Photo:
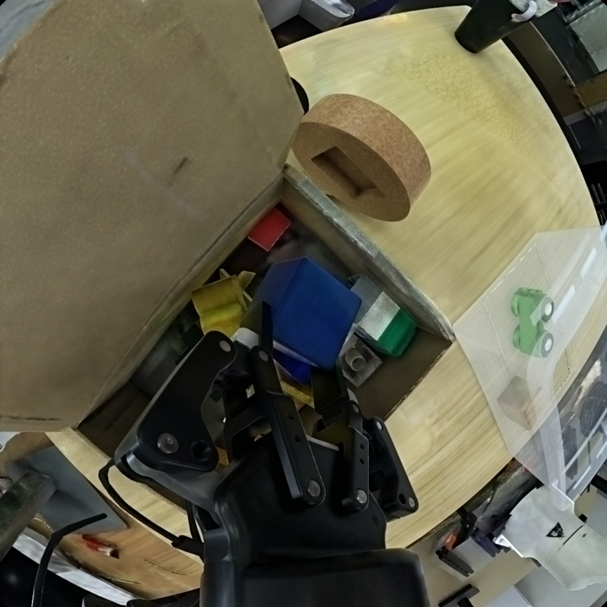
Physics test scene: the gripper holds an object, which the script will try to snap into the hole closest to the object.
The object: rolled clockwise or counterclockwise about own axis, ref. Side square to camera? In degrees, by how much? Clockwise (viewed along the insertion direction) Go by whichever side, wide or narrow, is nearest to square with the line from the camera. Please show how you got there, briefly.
Across its leading end, its midline runs from (287, 258) to (341, 299)
Square to the camera, that would run from (282, 263) to (349, 297)
So it's rolled about 28° clockwise
Answer: clockwise, 28°
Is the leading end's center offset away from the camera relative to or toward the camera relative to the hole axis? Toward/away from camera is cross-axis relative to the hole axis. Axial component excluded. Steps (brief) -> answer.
Leading end at (316, 280), hole at (346, 176)
Gap along the axis ≈ 75.8 mm
Pushed straight in, it lands at (380, 192)
Its miss has a component of 7.7 px toward the camera
Scale that way ≈ 0.58 px/mm
Offset = 7.7 / 0.58 = 13.3 mm
Answer: toward
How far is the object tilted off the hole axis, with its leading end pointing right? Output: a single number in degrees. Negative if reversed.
-8
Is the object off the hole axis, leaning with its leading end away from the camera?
yes
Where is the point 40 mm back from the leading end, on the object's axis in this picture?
(287, 335)
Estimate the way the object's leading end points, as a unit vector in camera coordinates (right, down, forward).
[0.44, -0.86, 0.24]
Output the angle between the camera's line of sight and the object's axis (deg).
71°
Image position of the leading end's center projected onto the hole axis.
(283, 257)
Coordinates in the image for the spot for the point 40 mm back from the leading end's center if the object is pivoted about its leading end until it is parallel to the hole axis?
(279, 330)
